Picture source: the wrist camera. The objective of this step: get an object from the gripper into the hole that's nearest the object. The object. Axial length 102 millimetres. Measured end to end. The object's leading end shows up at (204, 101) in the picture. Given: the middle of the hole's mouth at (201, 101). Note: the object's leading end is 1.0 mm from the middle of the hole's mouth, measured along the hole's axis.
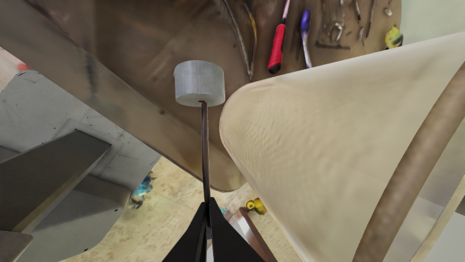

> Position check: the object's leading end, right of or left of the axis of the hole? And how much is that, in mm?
2.4 mm right
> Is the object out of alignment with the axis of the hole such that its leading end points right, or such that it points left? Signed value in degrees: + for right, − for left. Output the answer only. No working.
0
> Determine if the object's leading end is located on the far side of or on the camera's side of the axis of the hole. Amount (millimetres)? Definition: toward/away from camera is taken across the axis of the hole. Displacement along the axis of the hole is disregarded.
Can't tell exactly from this view: probably between 8.0 mm to the camera's side and 6.0 mm to the far side. A closer look or another angle would help.
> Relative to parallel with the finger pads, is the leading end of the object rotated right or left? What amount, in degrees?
1° right
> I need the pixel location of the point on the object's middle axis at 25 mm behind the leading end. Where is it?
(205, 131)
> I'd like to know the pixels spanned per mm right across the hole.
1.2
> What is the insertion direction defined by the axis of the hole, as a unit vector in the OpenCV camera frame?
[-0.05, -1.00, 0.06]
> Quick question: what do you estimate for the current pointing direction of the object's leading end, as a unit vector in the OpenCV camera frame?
[-0.06, -1.00, 0.08]
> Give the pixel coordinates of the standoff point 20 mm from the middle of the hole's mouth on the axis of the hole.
(202, 124)
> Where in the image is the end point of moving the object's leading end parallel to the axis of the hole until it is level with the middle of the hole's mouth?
(204, 100)
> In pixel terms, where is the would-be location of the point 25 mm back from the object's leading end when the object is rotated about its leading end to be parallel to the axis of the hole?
(205, 131)
